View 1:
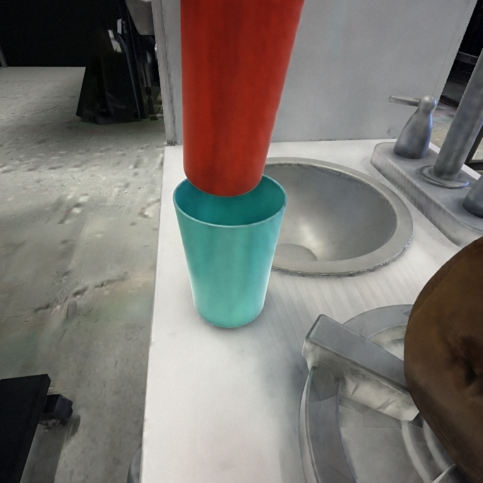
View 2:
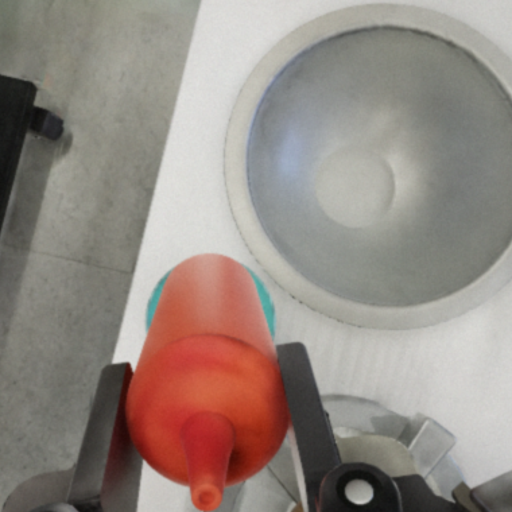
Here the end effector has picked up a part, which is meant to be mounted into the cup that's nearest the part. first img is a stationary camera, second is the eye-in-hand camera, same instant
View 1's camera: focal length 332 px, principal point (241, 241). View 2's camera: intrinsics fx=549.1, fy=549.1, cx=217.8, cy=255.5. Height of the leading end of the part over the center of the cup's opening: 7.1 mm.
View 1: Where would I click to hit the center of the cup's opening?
(230, 193)
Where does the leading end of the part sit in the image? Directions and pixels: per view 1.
(223, 170)
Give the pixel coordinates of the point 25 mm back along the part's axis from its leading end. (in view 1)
(228, 119)
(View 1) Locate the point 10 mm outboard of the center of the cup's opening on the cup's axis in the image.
(230, 172)
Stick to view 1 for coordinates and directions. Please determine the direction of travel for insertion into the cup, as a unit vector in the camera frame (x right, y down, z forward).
[-0.03, 0.78, 0.62]
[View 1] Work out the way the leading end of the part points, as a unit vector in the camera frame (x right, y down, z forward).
[-0.13, 0.60, 0.79]
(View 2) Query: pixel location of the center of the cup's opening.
(210, 321)
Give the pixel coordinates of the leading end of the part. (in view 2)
(209, 298)
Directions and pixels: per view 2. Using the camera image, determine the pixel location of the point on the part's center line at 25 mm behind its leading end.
(209, 321)
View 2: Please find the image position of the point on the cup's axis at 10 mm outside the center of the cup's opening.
(210, 323)
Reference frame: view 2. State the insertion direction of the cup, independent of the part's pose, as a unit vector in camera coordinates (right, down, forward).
[-0.01, 0.06, 1.00]
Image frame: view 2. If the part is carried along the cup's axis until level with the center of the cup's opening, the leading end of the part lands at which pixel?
(209, 298)
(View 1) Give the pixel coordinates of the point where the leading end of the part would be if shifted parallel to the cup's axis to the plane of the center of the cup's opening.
(223, 184)
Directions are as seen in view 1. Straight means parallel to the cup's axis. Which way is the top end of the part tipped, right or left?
It's tipped right.
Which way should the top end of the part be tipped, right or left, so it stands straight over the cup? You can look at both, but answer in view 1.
It should be tipped left.
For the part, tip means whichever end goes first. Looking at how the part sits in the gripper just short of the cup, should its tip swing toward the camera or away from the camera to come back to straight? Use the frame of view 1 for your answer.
Its tip should swing 15° toward the camera.
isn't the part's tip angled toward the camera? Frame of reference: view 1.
no
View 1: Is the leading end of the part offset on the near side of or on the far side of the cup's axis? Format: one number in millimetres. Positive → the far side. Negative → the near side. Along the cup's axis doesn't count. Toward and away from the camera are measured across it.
7.9
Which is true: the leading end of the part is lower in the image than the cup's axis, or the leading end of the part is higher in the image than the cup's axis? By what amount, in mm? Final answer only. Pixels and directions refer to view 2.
8.5 mm higher
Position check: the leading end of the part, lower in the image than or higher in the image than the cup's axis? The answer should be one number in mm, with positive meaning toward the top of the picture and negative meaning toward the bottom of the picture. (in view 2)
8.5
